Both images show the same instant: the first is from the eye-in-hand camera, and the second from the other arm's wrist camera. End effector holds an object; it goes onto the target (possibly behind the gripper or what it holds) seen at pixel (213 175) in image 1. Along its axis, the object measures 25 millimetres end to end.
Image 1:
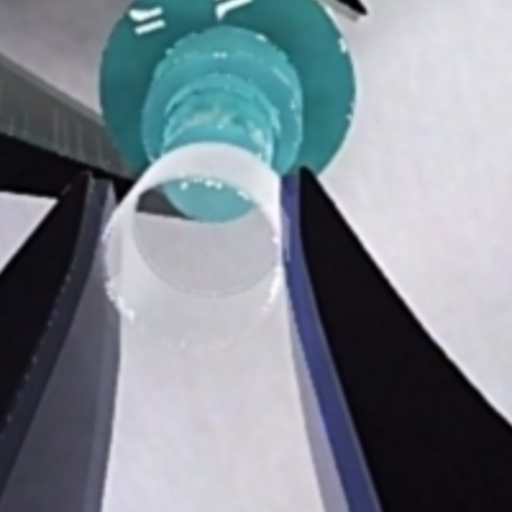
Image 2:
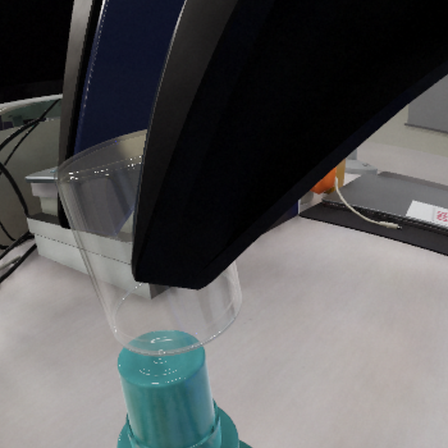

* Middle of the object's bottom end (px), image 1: (211, 220)
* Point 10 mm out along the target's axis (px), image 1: (209, 200)
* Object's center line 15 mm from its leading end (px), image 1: (200, 244)
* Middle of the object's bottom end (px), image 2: (175, 306)
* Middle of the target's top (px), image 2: (160, 353)
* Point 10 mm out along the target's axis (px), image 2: (152, 300)
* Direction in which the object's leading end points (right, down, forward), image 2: [0.16, 0.75, 0.65]
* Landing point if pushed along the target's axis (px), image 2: (179, 345)
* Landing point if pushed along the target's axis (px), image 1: (214, 200)
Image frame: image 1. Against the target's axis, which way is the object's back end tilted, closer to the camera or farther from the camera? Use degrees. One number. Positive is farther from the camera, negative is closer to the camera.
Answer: -11
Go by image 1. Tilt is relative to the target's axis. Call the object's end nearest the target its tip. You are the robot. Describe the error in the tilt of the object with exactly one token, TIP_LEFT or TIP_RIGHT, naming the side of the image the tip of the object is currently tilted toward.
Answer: TIP_RIGHT
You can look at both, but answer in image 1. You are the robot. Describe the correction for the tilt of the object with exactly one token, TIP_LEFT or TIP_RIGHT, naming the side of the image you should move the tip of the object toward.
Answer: TIP_LEFT
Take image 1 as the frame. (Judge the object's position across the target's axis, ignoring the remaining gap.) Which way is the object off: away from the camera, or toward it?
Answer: away
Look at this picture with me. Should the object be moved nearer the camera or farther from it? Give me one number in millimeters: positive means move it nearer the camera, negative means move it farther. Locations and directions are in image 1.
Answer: +4 mm
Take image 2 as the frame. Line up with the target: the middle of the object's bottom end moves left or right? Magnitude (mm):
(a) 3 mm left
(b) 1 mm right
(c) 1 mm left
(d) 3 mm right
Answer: a
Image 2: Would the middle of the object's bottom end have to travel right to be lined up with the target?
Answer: No
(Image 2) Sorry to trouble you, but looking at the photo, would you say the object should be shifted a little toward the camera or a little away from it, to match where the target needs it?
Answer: toward
